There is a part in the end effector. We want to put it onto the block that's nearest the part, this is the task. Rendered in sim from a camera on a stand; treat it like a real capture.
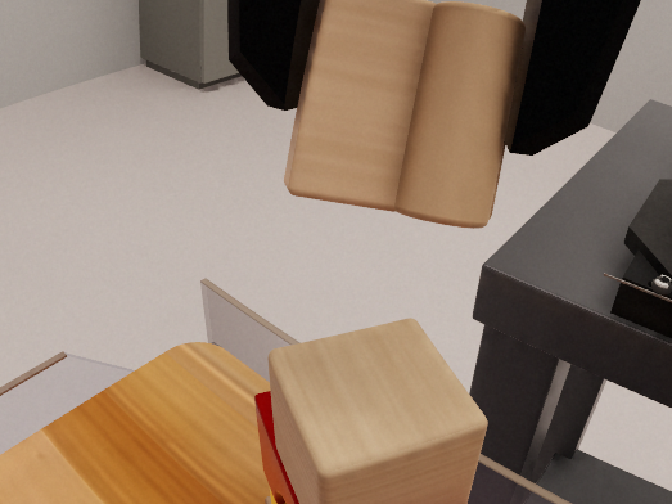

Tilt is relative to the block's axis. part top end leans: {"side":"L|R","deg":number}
{"side":"R","deg":5}

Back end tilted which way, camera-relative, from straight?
Away from the camera.

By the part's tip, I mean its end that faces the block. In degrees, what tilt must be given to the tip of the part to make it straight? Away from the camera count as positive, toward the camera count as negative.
+25°
